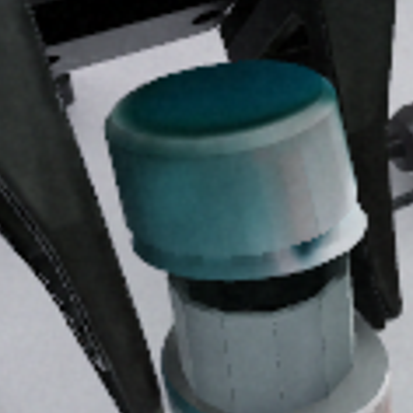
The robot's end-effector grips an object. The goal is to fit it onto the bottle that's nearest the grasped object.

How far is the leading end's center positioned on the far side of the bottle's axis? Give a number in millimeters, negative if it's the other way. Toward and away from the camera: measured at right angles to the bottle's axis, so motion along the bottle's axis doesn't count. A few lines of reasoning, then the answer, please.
Leading end at [246, 225], bottle at [258, 260]
Gap along the axis ≈ 4.2 mm
Pushed straight on, it lands at [249, 246]
Its miss has a component of 15.3 px further from the camera
Scale that way ≈ 3.4 px/mm
Offset = 15.3 / 3.4 = 4.5 mm
Final answer: 4.5
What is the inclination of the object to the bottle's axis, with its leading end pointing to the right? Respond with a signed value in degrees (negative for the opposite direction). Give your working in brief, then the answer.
Leading end at [246, 225]
20 mm back along its center line: [228, 115]
If it were straight, that would be at [234, 121]
The difference has a component of 5.4 px to the left
At about 6.17 px/mm, that's 5.4 / 6.17 = 0.9 mm
Its back end leans asin(0.9 / 20) = 3° that way, so its leading end points to the right
Final answer: 3
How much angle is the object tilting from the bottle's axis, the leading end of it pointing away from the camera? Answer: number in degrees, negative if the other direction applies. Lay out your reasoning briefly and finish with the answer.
Leading end at [246, 225]
20 mm back along its center line: [228, 115]
If it were straight, that would be at [234, 121]
The difference has a component of 8.8 px further from the camera
At about 2.76 px/mm, that's 8.8 / 2.76 = 3.2 mm
Its back end leans asin(3.2 / 20) = 9° that way, so its leading end points nearer to the camera
Final answer: -9
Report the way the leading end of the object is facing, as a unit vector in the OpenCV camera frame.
[0.13, 0.95, 0.30]
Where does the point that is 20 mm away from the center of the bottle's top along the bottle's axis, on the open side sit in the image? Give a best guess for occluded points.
[246, 157]
